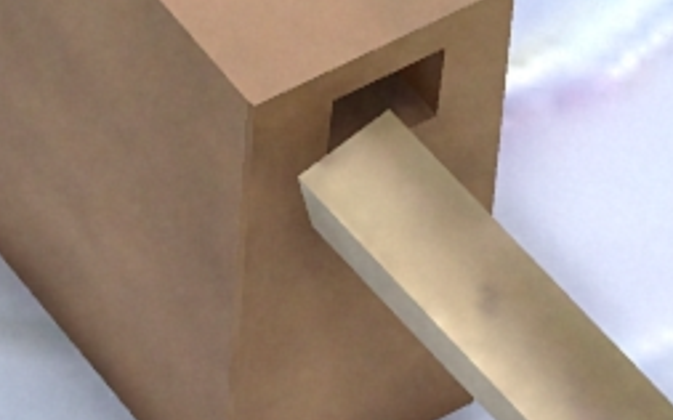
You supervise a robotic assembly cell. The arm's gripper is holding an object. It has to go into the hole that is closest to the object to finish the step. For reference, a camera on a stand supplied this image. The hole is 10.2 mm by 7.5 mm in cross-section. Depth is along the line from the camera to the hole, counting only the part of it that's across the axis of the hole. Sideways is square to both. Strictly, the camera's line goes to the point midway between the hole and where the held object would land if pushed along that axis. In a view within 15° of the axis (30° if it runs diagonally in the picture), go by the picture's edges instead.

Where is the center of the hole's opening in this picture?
(385, 108)
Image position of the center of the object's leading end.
(349, 166)
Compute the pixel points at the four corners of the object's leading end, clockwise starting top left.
(293, 176), (389, 109), (404, 156), (309, 222)
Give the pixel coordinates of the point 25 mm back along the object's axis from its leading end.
(550, 376)
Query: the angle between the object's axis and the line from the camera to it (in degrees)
56 degrees
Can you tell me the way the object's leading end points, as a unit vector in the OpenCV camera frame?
[-0.54, -0.58, 0.61]
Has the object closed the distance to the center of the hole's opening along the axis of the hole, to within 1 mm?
no
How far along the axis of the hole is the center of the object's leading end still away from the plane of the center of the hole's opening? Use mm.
3.2 mm
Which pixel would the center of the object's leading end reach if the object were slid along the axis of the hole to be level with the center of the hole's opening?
(324, 137)
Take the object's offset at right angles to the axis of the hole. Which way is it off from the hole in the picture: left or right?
Left
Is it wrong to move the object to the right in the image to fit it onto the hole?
No
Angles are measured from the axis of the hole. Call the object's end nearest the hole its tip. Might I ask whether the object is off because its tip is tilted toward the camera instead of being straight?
No
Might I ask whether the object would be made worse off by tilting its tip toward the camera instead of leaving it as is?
No
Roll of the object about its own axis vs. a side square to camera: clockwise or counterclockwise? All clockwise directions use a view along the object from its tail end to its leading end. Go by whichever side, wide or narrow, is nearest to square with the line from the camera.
clockwise
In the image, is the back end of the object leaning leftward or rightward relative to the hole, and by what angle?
Rightward, 2°
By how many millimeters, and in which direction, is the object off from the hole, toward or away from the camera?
2.5 mm toward the camera
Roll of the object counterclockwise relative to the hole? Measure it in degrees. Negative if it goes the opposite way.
15
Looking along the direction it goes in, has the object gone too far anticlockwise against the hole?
Yes
